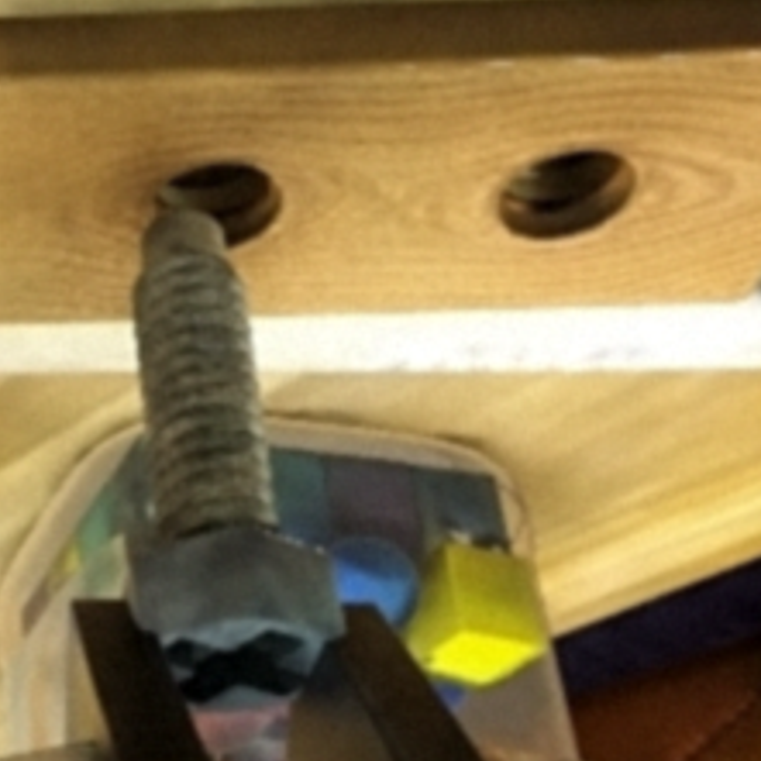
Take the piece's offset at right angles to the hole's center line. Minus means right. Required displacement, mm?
-3.8 mm
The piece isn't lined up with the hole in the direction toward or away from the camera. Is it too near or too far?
Too near
